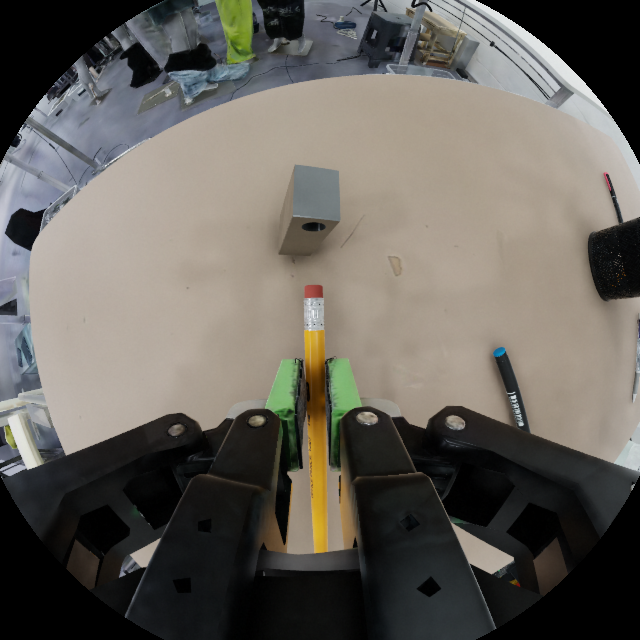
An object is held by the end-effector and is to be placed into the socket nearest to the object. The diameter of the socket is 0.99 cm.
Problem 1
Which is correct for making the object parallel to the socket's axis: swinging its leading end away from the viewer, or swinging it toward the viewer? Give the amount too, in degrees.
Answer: Away, 3°

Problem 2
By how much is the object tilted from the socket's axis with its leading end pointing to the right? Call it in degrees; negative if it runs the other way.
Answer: -1

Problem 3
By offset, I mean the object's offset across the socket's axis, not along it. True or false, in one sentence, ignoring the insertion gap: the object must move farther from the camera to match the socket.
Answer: True, it must move farther from the camera.
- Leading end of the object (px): (313, 285)
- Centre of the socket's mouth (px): (313, 227)
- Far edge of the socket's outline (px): (313, 231)
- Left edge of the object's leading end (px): (304, 285)
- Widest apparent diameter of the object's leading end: 18 px
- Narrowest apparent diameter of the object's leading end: 2 px
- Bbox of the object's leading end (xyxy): [304, 284, 322, 286]
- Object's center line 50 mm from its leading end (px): (316, 412)
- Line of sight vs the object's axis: 83°
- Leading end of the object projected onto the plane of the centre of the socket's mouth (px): (313, 224)
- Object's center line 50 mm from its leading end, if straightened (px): (313, 414)
